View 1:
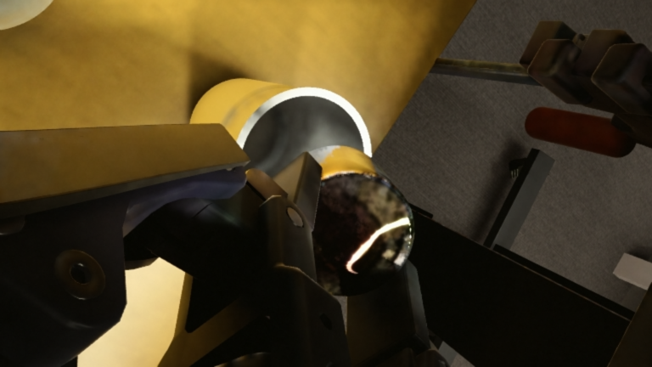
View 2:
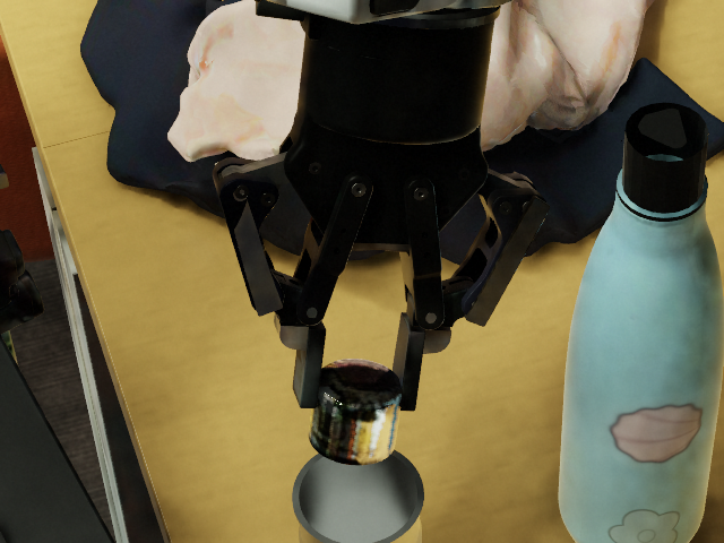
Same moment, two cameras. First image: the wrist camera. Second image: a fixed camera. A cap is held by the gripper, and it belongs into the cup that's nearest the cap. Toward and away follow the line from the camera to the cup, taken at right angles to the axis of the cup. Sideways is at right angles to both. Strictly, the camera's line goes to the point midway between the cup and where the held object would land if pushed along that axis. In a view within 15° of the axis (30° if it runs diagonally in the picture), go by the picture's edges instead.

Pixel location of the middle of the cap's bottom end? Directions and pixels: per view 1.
(333, 200)
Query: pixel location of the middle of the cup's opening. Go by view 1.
(304, 163)
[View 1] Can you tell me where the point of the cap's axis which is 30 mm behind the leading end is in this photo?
(348, 239)
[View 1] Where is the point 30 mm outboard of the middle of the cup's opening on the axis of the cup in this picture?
(341, 183)
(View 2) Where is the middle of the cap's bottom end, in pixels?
(351, 439)
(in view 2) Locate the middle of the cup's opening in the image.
(358, 496)
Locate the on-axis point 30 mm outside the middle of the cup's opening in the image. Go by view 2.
(355, 455)
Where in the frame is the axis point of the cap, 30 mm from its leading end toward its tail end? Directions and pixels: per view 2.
(359, 382)
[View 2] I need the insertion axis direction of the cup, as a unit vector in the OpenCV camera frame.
[0.03, 0.65, 0.76]
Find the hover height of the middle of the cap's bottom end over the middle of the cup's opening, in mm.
32.7 mm
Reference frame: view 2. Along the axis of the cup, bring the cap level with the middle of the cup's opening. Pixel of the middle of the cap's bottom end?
(354, 484)
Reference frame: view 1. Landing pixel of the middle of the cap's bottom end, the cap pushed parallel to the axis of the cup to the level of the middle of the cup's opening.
(294, 177)
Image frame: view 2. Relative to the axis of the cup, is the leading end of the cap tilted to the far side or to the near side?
Near side
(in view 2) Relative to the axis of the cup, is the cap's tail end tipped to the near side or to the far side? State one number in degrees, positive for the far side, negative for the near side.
18
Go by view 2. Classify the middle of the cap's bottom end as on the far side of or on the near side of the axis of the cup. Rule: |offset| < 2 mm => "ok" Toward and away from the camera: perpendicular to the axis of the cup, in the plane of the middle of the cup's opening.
Far side
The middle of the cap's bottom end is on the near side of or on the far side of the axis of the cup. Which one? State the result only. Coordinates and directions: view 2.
Far side
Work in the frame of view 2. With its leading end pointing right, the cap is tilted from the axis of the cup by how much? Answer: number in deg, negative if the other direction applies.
-9
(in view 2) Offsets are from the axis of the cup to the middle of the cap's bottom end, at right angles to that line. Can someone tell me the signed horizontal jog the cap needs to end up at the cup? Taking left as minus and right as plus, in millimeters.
+1.3 mm
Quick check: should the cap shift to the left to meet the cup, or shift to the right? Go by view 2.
It should shift to the right.
